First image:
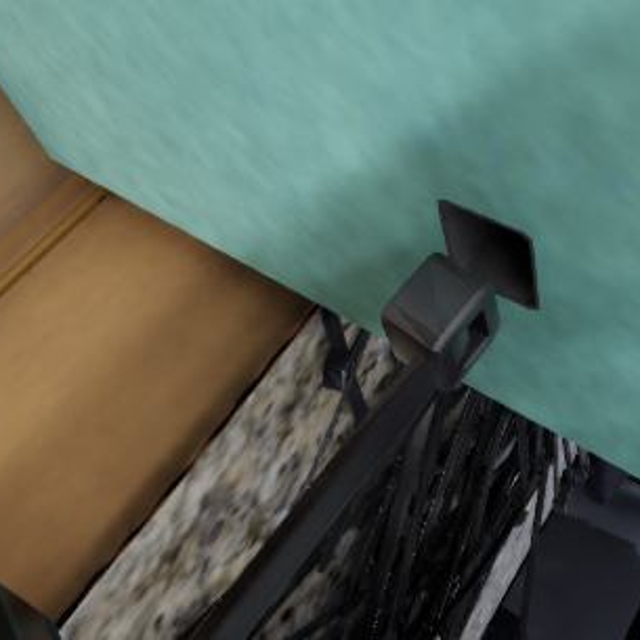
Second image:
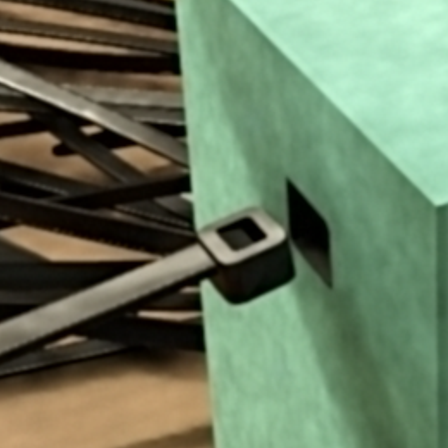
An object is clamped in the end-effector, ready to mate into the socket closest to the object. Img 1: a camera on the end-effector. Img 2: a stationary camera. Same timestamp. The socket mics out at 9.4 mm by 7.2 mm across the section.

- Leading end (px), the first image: (473, 284)
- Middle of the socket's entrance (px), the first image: (489, 256)
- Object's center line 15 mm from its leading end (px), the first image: (344, 453)
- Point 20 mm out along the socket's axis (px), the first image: (331, 490)
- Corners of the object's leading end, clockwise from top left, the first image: (438, 240), (498, 273), (506, 326), (451, 293)
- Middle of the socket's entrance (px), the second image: (308, 232)
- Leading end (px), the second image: (282, 239)
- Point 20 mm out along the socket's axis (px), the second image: (92, 298)
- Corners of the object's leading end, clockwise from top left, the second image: (263, 199), (297, 237), (302, 280), (269, 241)
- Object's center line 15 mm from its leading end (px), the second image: (123, 300)
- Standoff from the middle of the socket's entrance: 2.6 mm
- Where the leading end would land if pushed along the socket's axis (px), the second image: (308, 231)
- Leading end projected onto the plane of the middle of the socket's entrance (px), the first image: (491, 257)
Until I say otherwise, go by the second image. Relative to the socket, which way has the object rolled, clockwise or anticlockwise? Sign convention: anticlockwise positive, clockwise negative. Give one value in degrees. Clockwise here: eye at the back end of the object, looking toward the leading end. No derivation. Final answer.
-1
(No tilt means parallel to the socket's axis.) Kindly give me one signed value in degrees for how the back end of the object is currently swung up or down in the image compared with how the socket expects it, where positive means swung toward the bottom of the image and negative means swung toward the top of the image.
+4°
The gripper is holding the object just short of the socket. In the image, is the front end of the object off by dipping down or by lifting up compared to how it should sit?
up
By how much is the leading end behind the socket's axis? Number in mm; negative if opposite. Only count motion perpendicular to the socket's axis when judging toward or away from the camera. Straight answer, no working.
-0.2
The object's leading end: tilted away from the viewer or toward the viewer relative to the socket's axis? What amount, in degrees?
1 degree toward
